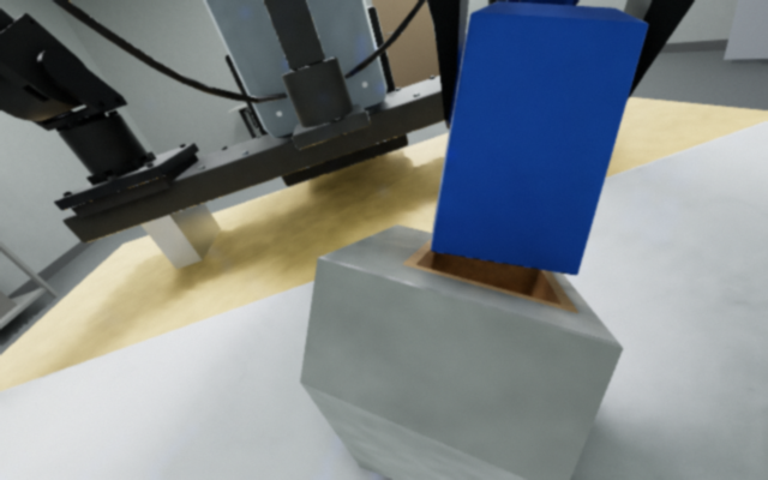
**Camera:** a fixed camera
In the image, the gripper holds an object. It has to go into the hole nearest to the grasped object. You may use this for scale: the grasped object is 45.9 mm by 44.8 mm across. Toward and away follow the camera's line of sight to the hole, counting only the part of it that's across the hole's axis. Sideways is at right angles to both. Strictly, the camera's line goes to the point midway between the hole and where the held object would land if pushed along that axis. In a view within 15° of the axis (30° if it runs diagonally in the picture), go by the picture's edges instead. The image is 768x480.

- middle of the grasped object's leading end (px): (490, 247)
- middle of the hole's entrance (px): (485, 266)
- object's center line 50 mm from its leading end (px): (520, 110)
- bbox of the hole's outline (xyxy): [415, 242, 562, 305]
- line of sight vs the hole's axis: 76°
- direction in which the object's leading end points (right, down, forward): [-0.13, 0.97, 0.22]
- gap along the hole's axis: 8 mm
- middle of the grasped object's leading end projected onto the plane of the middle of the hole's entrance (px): (485, 266)

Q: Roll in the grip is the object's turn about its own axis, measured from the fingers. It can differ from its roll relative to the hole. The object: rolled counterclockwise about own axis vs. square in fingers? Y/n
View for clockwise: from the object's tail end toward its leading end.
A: yes

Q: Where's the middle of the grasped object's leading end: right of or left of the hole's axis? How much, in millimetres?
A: 0 mm

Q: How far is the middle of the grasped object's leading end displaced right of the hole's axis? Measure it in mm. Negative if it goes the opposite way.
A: 0

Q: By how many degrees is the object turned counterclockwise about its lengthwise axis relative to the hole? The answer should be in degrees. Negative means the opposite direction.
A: 9

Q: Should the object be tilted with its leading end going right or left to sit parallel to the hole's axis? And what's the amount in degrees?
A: left, 3°

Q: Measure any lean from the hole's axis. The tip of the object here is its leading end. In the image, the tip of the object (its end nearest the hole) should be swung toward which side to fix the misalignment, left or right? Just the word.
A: left

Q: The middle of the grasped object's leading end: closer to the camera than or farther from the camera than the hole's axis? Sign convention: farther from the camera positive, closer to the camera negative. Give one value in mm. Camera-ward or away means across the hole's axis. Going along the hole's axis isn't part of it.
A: 0

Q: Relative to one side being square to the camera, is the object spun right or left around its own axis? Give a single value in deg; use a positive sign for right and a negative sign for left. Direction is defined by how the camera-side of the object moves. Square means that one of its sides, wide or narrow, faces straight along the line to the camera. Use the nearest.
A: 11
